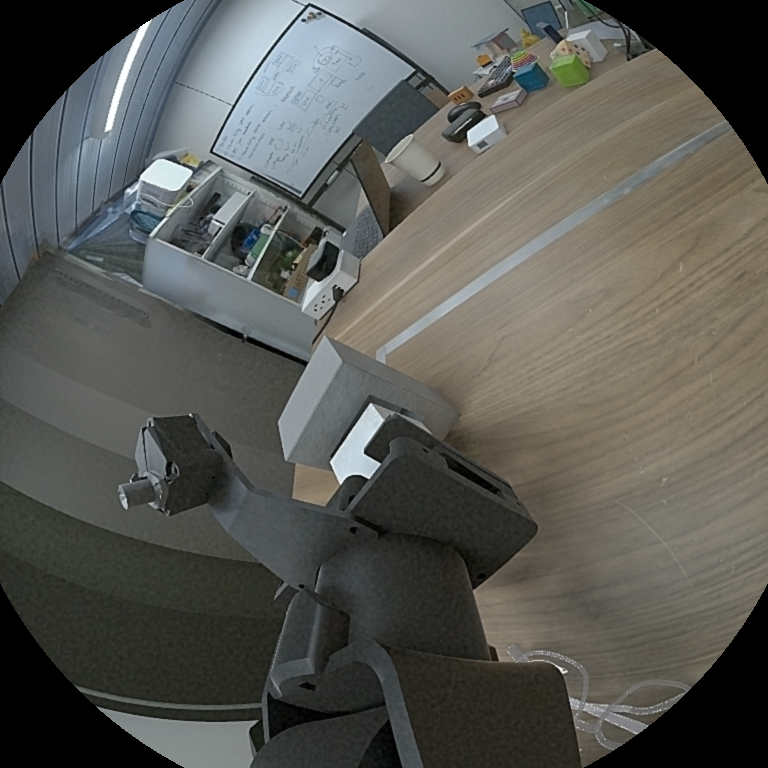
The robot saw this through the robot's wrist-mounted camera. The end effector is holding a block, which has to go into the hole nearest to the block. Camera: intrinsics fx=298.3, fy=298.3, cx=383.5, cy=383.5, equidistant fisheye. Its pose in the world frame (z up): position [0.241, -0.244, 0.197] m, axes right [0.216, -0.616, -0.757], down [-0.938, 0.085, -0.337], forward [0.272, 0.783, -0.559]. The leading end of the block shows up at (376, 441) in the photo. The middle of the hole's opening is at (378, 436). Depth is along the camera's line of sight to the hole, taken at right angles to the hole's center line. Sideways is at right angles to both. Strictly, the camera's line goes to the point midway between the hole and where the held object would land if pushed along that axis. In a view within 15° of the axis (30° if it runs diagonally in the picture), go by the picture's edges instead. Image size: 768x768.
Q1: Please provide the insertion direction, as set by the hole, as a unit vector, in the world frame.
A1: [0.56, 0.83, 0.00]
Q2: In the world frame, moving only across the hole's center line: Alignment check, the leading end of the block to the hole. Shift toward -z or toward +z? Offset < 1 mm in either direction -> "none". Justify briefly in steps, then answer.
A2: Move to the right ≈ 2.9 mm, along [0.70, -0.48, -0.53]
Move further from the camera ≈ 4.6 mm, along [-0.44, 0.30, -0.85]
z: 2.9 × -0.53 + 4.6 × -0.85 = -5.4 mm
Answer: -z
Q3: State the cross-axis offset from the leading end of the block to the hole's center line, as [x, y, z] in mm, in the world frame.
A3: [0.0, 0.0, -5.5]
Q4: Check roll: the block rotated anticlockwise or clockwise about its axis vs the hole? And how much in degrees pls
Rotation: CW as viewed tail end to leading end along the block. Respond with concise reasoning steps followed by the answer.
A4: Across its leading end, its midline runs from (357, 467) to (397, 412)
Matched to the hole, that would run from (358, 467) to (397, 412)
So it's rolled about 2° clockwise
Answer: clockwise, 2 deg
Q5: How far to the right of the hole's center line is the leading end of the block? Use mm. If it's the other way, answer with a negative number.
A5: -2.9
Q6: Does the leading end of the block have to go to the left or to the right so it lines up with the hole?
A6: right
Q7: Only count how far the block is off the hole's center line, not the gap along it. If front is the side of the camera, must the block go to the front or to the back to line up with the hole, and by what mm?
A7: To the back, 4.6 mm.
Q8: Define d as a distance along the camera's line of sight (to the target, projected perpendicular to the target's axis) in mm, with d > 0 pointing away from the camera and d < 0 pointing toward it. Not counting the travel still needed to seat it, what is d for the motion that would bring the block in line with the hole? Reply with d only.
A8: 4.6
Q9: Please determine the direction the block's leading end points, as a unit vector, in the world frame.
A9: [0.57, 0.82, 0.07]
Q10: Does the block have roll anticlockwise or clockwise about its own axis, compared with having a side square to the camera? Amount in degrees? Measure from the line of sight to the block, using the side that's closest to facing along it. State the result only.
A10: anticlockwise, 30 deg
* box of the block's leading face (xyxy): [329, 401, 421, 472]
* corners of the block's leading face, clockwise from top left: (370, 401), (421, 421), (382, 472), (329, 461)
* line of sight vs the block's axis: 49 deg
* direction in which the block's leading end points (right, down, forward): [-0.43, -0.49, 0.76]
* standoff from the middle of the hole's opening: 7.9 mm
